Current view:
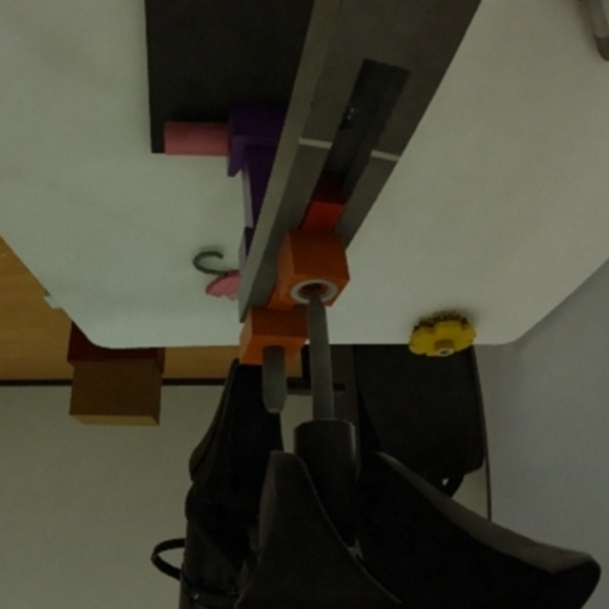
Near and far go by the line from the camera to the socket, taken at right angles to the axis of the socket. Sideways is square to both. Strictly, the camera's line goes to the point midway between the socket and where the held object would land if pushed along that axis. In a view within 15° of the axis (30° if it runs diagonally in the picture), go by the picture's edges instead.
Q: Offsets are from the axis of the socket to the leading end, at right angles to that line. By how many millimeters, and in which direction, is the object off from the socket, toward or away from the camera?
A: 2.1 mm toward the camera
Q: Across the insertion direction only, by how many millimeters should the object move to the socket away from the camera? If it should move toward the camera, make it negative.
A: +2.1 mm
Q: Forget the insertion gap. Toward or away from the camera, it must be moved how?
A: Away from the camera
